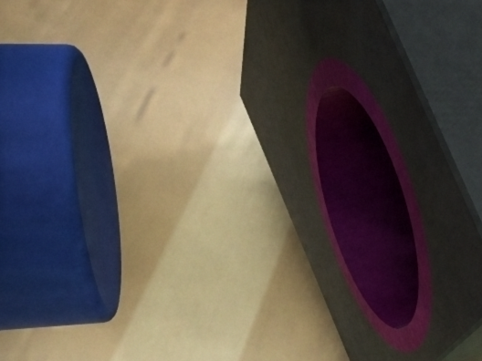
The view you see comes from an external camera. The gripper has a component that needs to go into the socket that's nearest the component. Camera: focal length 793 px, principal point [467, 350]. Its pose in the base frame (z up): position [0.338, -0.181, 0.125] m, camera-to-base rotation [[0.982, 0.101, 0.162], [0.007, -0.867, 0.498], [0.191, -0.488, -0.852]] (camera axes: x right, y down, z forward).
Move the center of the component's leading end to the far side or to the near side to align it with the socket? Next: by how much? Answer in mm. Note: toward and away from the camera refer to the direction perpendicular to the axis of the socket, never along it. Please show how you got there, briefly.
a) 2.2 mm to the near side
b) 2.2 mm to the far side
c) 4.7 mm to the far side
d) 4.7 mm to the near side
Leading end at [100, 188], socket at [362, 213]
Gap along the axis ≈ 39.8 mm
Pushed straight in, it lands at [348, 129]
Its miss has a component of 8.7 px to the near side
Scale that way ≈ 1.87 px/mm
Offset = 8.7 / 1.87 = 4.7 mm
Answer: c

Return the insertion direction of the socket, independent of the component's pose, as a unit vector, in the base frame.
[0.88, 0.48, 0.00]

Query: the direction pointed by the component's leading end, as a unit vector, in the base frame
[0.98, 0.22, -0.01]

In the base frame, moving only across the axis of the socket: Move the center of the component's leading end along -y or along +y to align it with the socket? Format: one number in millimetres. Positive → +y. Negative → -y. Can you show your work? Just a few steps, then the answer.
Move toward the bottom of the picture ≈ 14.1 mm, along [0.37, -0.69, -0.62]
Move to the far side ≈ 4.7 mm, along [-0.30, 0.54, -0.78]
y: 14.1 × -0.69 + 4.7 × 0.54 = -7.2 mm
Answer: -7.2

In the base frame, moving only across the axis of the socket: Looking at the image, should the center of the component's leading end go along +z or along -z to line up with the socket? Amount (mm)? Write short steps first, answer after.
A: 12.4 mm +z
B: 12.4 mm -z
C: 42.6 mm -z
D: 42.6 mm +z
Move toward the bottom of the picture ≈ 14.1 mm, along [0.37, -0.69, -0.62]
Move to the far side ≈ 4.7 mm, along [-0.30, 0.54, -0.78]
z: 14.1 × -0.62 + 4.7 × -0.78 = -12.4 mm
Answer: B

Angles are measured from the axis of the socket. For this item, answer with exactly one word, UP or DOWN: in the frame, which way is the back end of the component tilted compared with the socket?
UP

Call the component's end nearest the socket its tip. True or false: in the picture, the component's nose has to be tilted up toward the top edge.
True

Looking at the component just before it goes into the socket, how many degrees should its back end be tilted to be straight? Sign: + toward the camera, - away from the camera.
+10°
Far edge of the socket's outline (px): [328, 217]
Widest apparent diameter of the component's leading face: 279 px
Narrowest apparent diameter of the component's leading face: 40 px
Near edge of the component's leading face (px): [74, 178]
